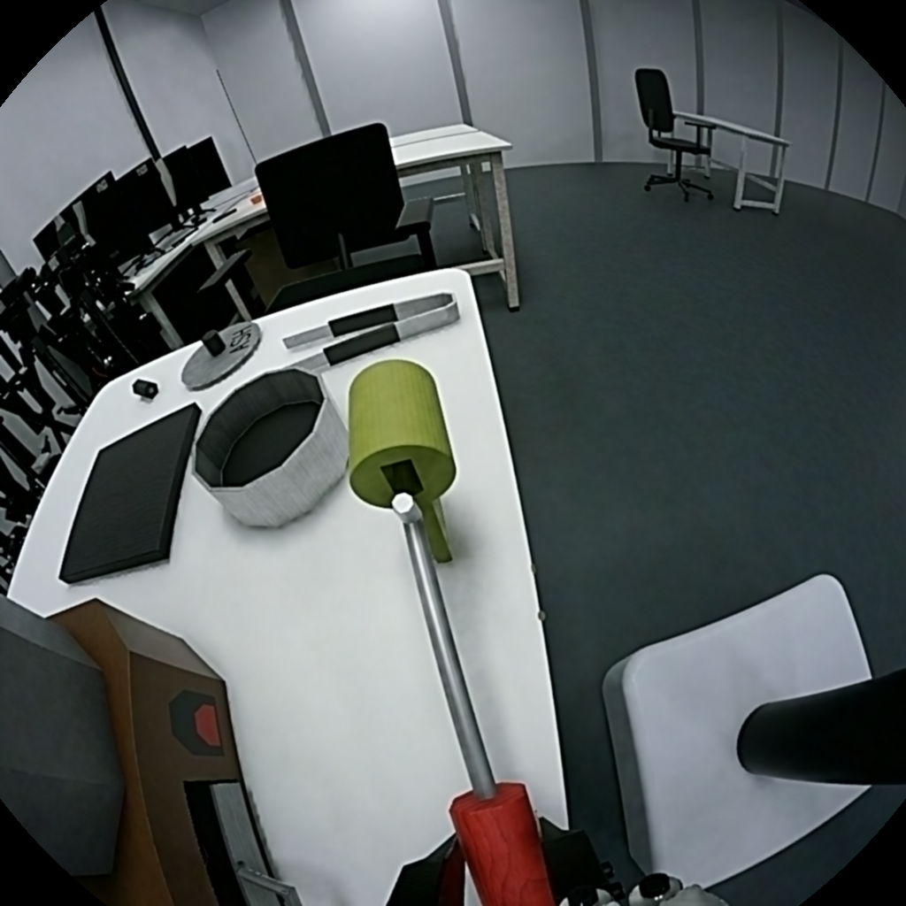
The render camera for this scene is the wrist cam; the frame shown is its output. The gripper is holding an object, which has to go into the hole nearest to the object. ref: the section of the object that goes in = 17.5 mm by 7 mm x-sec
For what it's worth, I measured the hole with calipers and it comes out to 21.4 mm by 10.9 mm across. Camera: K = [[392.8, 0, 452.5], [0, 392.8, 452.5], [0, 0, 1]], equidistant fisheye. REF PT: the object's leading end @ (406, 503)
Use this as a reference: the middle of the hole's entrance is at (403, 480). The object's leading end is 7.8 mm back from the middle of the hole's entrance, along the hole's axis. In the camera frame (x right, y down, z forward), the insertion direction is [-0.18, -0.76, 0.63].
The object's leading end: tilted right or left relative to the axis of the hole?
Left

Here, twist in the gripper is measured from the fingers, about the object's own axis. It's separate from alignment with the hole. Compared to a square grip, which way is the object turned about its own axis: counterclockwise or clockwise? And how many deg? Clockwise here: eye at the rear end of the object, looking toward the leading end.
1° counterclockwise

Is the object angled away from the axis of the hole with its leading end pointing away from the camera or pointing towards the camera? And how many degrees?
9° towards

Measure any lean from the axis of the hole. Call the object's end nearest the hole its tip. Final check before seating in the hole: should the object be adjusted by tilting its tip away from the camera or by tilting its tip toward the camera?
It should be adjusted by tilting its tip 9° away from the camera.

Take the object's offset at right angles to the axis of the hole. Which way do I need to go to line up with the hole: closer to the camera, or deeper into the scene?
Closer to the camera.

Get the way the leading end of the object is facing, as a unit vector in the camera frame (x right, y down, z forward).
[-0.25, -0.83, 0.50]

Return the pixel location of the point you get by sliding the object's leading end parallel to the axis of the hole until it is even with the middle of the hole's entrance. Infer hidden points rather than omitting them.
(404, 485)

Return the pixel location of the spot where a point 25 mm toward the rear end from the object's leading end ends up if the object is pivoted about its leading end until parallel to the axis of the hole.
(416, 568)

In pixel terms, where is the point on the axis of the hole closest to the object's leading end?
(406, 498)
